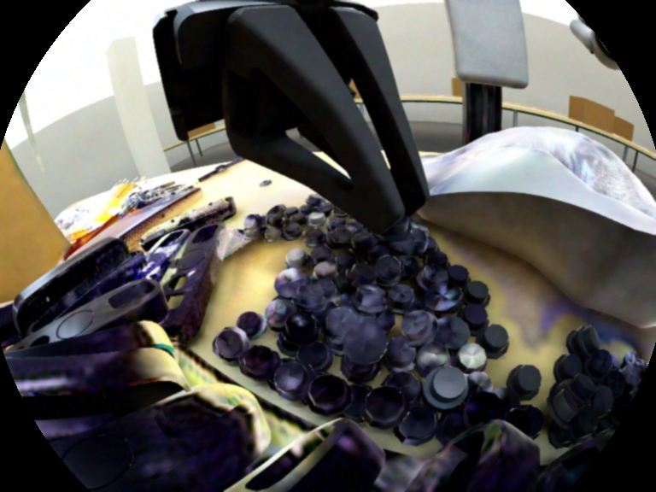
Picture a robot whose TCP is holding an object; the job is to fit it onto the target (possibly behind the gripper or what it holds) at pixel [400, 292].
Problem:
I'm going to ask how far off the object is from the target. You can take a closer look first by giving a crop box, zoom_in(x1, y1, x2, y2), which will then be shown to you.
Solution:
zoom_in(330, 190, 460, 320)
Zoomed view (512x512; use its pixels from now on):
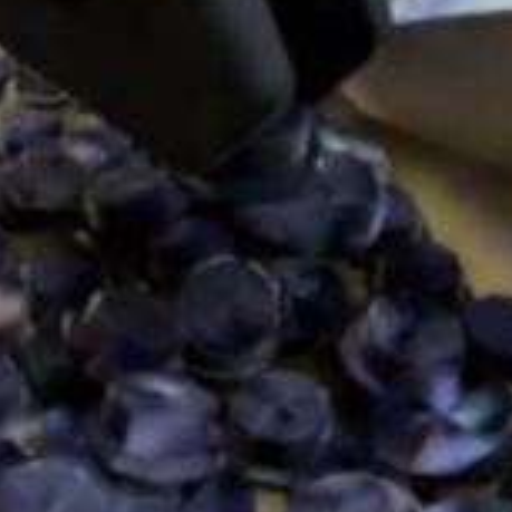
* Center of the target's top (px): [279, 403]
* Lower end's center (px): [244, 154]
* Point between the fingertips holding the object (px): [297, 113]
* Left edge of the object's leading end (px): [168, 147]
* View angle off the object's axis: 52°
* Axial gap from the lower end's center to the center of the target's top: 21.9 mm

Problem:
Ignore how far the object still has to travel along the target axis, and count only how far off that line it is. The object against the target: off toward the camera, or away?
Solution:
away

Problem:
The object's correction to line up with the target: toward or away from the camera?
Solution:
Toward

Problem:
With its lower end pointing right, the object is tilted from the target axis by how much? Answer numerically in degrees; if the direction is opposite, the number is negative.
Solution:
-6

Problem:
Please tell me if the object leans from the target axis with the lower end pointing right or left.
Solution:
Left

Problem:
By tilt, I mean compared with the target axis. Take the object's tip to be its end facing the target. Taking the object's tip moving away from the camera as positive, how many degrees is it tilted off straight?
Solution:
5°
